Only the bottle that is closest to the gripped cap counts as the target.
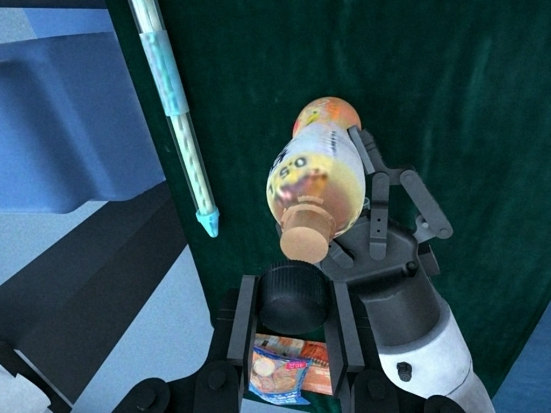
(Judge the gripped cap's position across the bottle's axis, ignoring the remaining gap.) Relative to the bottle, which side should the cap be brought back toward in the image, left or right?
Right

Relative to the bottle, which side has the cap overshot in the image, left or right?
Left

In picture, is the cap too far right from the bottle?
No

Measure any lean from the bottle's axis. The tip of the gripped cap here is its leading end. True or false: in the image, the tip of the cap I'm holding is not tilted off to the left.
False

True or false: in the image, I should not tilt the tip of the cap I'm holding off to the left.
True

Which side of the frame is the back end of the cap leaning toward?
Right
